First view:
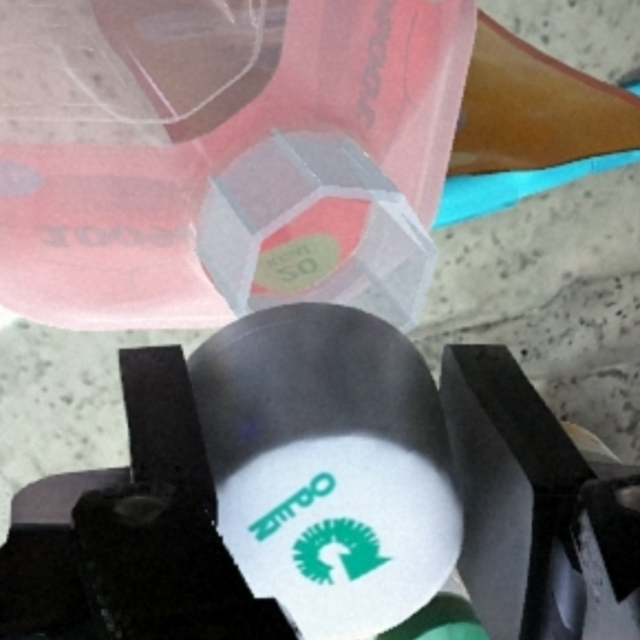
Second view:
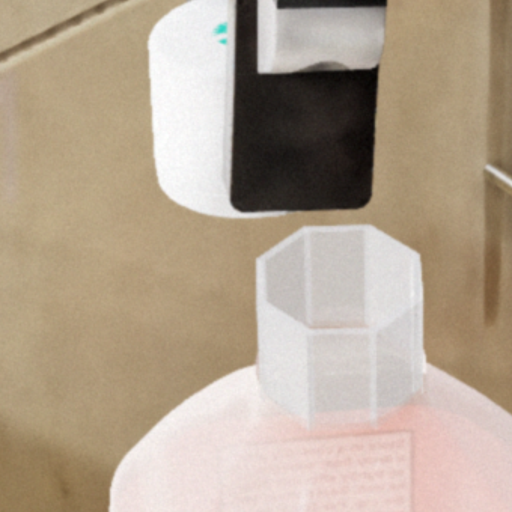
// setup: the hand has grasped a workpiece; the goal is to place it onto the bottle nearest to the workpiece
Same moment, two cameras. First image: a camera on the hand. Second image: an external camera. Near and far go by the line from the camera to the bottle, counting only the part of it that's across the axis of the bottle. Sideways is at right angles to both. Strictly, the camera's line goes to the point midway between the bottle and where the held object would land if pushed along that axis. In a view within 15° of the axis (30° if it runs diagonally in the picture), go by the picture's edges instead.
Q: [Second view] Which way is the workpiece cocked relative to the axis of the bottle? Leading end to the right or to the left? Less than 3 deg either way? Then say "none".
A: right

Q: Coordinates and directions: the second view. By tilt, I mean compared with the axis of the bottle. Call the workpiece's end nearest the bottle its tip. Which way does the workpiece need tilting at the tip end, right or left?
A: Left

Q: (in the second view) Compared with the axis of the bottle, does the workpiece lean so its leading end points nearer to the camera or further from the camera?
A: nearer

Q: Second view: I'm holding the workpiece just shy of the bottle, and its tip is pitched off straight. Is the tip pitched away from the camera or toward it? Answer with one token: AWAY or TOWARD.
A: TOWARD

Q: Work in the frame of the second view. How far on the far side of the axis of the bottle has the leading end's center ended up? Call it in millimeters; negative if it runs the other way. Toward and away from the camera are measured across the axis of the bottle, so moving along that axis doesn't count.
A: 8.0
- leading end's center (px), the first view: (299, 421)
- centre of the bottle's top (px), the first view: (337, 282)
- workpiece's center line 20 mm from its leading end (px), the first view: (324, 525)
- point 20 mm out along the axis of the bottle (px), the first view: (396, 357)
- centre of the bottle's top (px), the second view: (338, 278)
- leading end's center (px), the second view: (264, 164)
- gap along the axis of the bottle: 16.4 mm
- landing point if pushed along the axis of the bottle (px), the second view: (267, 246)
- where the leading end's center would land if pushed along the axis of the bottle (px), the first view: (258, 355)

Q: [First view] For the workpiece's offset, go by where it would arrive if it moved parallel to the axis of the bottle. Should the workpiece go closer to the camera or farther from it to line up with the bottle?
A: Closer

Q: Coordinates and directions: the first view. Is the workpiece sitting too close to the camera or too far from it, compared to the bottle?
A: Too far
